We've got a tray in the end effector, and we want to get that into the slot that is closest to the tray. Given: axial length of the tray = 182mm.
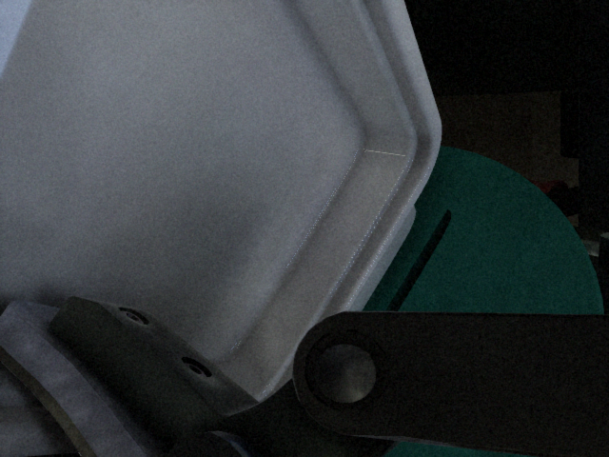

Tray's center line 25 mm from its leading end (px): (344, 275)
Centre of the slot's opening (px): (392, 310)
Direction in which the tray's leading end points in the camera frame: [0.39, 0.32, 0.87]
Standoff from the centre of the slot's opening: 12 mm
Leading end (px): (369, 294)
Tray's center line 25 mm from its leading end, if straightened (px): (343, 274)
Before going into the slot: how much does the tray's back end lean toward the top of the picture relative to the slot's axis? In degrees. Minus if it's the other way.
-0.6
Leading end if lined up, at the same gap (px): (382, 302)
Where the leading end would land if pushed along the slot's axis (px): (380, 302)
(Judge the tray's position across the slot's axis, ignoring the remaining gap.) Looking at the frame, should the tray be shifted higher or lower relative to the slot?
Lower
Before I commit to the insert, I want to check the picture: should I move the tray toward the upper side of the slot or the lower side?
Move it toward the lower side in the picture.
